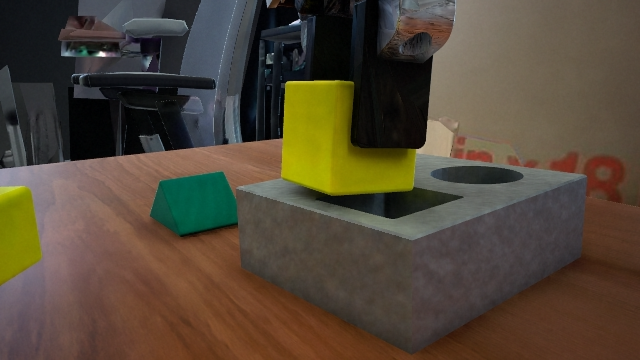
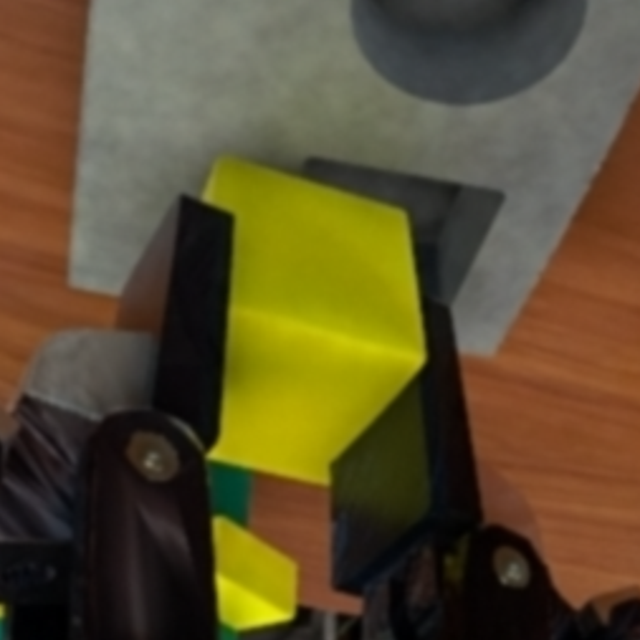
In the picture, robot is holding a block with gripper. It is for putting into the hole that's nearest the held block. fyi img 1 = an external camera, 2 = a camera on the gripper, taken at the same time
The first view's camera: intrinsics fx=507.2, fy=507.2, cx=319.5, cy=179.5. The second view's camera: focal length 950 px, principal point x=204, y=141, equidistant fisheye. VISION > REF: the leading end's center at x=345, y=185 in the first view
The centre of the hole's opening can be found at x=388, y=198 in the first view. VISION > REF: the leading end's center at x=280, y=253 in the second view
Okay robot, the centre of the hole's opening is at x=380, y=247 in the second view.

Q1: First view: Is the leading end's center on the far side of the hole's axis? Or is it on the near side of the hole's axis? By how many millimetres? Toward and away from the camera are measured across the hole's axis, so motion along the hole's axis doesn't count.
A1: far side, 8 mm
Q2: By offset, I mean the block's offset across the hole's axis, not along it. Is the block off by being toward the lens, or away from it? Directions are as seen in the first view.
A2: Away from the lens, 8 mm.
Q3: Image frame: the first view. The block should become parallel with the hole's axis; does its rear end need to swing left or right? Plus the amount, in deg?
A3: left, 5°
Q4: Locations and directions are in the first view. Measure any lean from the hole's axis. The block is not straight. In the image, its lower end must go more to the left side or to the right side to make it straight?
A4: right
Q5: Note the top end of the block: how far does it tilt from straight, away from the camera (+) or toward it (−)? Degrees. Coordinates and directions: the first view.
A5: 4°
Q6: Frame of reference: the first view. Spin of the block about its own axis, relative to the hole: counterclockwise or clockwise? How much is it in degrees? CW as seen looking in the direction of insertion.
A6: clockwise, 9°
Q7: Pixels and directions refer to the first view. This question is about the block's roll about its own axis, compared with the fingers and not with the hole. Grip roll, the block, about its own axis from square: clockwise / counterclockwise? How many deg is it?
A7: counterclockwise, 8°
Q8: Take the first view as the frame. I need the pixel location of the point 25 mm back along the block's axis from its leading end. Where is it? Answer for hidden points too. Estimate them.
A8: x=350, y=100
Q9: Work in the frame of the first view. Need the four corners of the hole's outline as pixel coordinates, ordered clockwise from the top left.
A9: x=313, y=199, x=385, y=181, x=465, y=196, x=392, y=220
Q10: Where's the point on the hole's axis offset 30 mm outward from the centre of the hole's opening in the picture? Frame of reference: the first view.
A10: x=387, y=89
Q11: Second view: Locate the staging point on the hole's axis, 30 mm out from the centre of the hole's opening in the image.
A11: x=384, y=414
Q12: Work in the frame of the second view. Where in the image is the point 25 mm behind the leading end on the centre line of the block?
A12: x=276, y=378
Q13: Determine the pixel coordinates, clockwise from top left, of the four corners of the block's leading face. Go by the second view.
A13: x=218, y=149, x=409, y=208, x=332, y=341, x=161, y=293
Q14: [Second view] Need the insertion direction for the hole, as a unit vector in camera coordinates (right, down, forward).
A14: [0.10, -0.64, 0.76]
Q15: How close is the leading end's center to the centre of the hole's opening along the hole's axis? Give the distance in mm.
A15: 2 mm
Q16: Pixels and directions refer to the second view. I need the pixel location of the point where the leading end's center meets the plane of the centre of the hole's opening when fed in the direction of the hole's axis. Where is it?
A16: x=280, y=244
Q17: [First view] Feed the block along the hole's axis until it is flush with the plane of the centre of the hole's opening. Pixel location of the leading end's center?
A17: x=345, y=191
